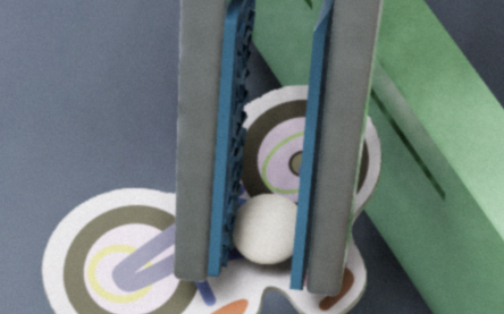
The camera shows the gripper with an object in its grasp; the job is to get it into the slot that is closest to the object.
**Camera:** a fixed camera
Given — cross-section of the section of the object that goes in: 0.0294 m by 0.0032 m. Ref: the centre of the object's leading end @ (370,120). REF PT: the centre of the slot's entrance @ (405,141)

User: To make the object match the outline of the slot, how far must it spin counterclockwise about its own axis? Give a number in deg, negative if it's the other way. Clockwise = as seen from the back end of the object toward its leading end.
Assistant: 8

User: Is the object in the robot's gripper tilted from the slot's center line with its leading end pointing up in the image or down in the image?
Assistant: Up

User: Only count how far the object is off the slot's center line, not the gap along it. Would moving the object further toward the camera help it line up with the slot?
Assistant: Yes

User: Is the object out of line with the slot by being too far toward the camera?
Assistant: No

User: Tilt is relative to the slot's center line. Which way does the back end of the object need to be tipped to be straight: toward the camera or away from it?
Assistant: The back end needs to be tipped toward the camera.
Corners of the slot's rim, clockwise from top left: (367,81), (445,194), (444,202), (367,91)
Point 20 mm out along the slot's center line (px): (318,187)
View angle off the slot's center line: 75°
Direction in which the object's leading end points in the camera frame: [0.82, -0.47, 0.31]
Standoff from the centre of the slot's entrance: 4 mm
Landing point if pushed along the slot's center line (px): (387,111)
